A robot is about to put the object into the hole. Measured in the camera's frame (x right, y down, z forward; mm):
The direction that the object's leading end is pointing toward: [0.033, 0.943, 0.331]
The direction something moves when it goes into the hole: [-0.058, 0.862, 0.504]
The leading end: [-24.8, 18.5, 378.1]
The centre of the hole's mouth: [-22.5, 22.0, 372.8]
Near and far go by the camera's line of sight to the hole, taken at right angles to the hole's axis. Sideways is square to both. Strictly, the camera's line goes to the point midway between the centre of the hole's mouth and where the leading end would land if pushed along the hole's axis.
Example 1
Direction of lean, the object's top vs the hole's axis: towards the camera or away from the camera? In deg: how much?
11° away

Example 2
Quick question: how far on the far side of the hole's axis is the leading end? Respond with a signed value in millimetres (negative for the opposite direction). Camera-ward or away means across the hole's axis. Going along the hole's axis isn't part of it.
6

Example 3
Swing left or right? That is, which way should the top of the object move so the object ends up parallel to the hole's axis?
Right

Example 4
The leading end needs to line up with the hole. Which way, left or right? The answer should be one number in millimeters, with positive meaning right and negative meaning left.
2
